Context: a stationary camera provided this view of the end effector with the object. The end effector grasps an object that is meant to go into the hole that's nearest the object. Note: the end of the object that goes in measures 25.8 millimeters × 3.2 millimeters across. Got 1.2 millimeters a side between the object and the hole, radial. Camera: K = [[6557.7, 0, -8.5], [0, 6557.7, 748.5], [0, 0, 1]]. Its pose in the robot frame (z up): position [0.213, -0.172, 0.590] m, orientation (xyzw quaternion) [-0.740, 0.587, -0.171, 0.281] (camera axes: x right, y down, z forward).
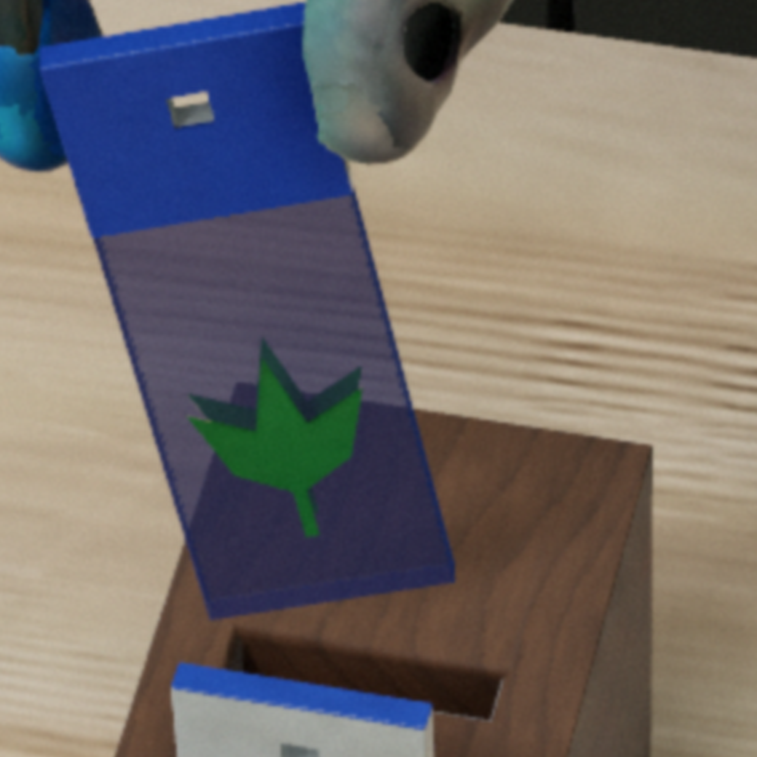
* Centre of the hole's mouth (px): (364, 673)
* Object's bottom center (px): (332, 592)
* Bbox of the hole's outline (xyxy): [223, 628, 506, 719]
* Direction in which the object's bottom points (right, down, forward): [0.24, 0.68, 0.69]
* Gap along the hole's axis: 13.4 mm
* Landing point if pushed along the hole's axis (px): (336, 673)
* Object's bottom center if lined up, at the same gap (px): (360, 591)
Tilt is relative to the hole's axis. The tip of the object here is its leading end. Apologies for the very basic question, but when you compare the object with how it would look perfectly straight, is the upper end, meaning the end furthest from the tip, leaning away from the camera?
Yes
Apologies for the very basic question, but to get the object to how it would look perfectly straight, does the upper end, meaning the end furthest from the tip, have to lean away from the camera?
No
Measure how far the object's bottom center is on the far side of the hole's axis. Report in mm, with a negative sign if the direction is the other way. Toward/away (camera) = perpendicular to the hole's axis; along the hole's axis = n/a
0.1
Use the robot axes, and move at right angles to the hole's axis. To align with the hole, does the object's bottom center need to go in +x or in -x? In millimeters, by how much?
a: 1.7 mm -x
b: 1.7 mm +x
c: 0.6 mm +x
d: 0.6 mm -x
c
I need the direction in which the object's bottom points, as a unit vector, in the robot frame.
[-0.06, -0.18, -0.98]
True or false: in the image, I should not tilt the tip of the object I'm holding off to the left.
False
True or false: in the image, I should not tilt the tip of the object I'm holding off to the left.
False
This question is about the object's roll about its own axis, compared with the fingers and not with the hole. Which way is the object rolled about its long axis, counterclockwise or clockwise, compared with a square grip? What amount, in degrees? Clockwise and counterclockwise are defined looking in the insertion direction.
15 degrees counterclockwise
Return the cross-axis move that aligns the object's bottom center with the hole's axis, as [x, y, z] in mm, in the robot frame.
[0.6, -2.9, 0.0]
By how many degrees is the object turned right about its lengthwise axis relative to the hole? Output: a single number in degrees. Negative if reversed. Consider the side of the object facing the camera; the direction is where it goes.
15
